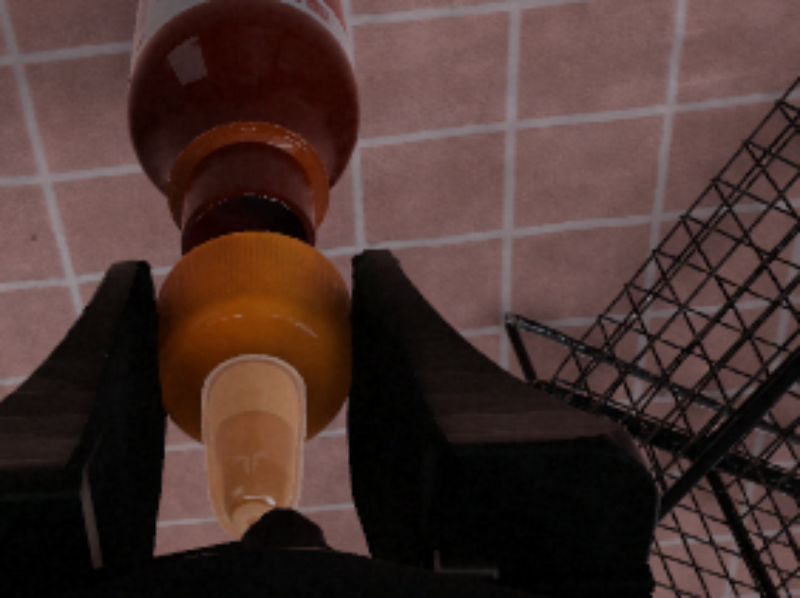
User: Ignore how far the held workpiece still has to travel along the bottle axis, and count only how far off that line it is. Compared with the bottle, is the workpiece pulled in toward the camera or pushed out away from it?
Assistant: Pulled in
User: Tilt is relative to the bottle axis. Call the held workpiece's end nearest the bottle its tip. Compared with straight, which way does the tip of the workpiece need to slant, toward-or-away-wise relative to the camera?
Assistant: Toward the camera
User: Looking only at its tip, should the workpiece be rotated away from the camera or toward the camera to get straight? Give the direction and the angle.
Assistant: Toward the camera, 2.6°
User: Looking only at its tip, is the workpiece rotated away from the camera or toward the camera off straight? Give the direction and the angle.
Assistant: Away from the camera, 2.6°
